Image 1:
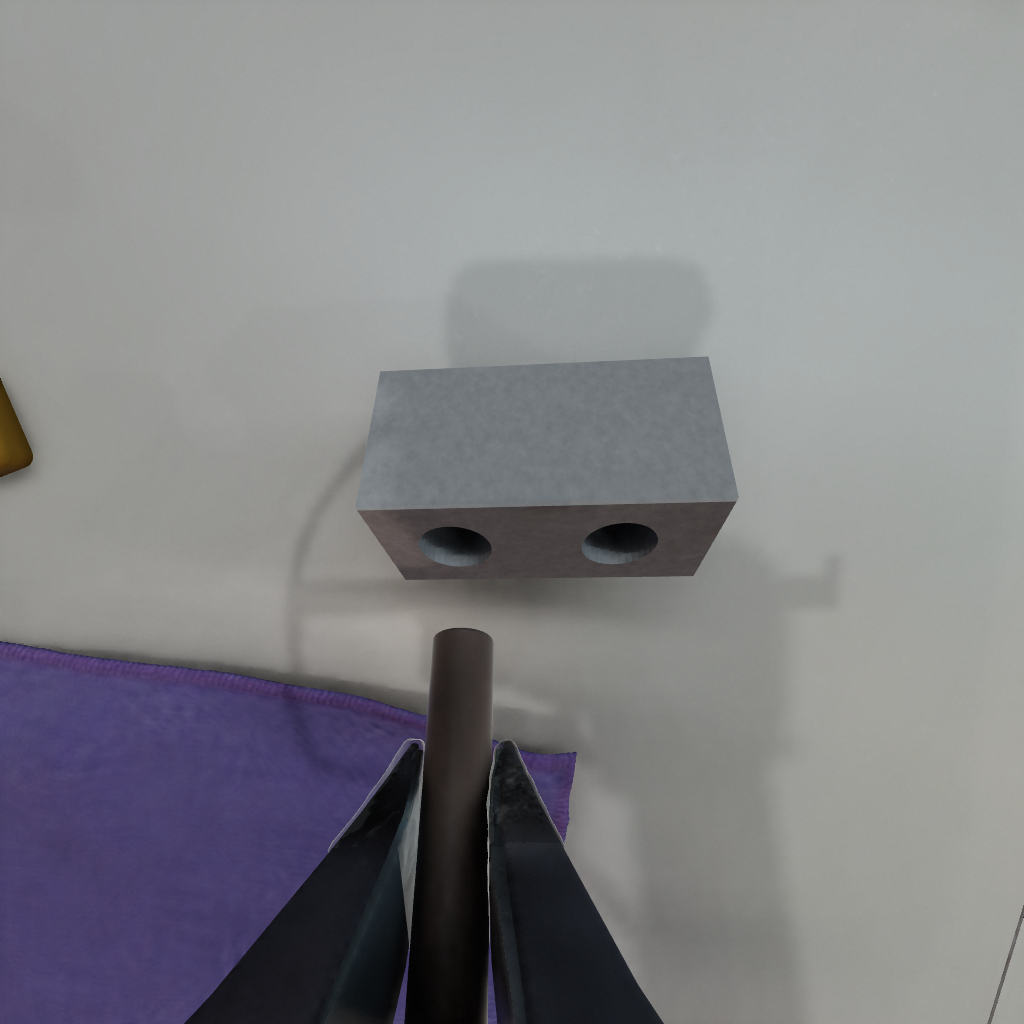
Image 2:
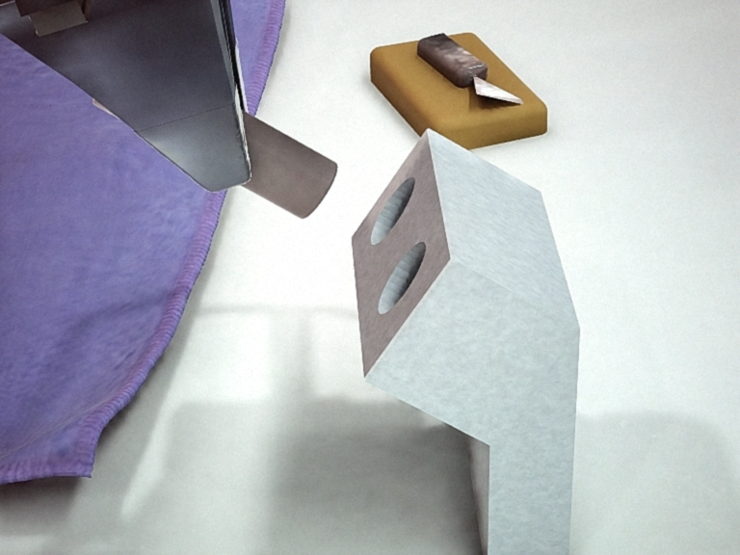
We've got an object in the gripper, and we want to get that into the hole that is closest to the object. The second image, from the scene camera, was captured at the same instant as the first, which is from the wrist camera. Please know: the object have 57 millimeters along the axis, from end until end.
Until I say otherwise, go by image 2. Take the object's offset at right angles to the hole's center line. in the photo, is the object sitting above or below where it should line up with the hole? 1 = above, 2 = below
2

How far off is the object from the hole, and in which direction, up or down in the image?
4.3 mm down
